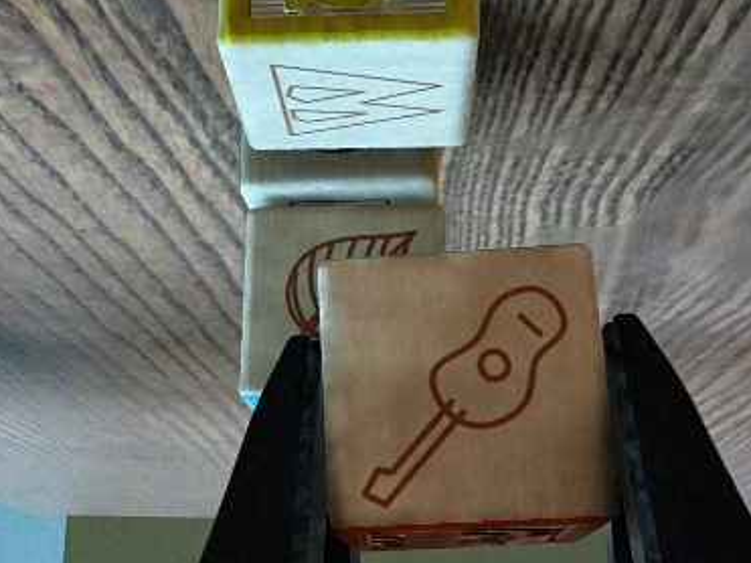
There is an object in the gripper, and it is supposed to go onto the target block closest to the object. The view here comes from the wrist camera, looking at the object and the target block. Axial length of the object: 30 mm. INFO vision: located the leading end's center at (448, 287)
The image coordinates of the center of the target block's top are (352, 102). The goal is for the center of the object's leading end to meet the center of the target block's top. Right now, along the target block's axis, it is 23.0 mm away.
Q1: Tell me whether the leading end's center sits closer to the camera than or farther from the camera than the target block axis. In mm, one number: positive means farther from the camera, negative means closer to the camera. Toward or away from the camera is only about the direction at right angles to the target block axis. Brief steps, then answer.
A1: Leading end at (448, 287), target block at (352, 102)
Gap along the axis ≈ 23.0 mm
Pushed straight on, it lands at (446, 112)
Its miss has a component of 11.4 px farther from the camera
Scale that way ≈ 3.52 px/mm
Offset = 11.4 / 3.52 = 3.2 mm
=> 3.2

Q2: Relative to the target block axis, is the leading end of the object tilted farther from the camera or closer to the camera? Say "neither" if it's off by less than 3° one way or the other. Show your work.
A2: If it were straight, the object would be seen about 73° from end-on
It's seen about 73° from end-on
Its rear end leans 73 - 73 = 0°
=> neither

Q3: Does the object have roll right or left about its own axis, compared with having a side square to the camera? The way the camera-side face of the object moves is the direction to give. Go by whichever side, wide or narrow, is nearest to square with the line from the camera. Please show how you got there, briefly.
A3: Across its leading end, its midline runs from (325, 294) to (574, 279)
Square to the camera, that would run from (326, 296) to (575, 277)
So it's rolled about 3° right
=> Right

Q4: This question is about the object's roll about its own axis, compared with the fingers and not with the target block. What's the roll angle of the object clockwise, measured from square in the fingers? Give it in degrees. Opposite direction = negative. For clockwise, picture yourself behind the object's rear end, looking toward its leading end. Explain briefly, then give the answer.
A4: Across its leading end, its midline runs from (325, 294) to (574, 279)
Square in the fingers, that would run from (326, 298) to (575, 276)
So it's rolled about 5° clockwise
=> 5

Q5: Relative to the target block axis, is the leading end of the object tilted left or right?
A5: Left

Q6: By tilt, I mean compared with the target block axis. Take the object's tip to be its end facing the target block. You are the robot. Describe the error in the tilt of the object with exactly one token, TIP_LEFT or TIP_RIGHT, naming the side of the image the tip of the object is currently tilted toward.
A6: TIP_LEFT
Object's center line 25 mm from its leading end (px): (464, 495)
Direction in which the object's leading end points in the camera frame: [-0.03, -0.96, 0.28]
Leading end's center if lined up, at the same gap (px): (350, 279)
